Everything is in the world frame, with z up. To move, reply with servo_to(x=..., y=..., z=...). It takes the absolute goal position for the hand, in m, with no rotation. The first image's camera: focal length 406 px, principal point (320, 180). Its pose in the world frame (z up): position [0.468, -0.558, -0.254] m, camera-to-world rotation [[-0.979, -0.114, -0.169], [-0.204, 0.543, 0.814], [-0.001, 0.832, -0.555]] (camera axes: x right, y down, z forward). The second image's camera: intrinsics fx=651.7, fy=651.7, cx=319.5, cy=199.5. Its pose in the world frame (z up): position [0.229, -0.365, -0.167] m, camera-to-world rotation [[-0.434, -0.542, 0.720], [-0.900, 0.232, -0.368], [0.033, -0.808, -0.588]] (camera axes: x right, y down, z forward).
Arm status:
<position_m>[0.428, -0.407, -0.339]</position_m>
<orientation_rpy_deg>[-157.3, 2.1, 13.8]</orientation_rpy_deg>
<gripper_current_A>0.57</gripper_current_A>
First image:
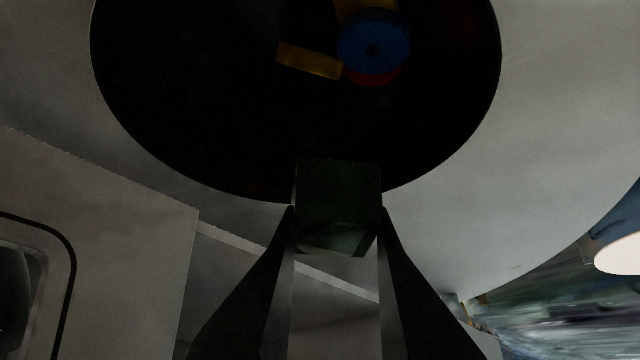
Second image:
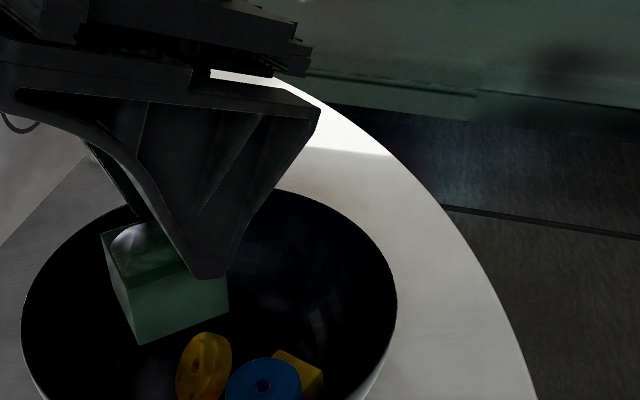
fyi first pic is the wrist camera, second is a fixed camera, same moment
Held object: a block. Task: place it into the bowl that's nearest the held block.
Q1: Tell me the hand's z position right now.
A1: -0.339
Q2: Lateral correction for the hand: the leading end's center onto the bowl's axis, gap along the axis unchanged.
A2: servo_to(x=0.449, y=-0.432, z=-0.339)
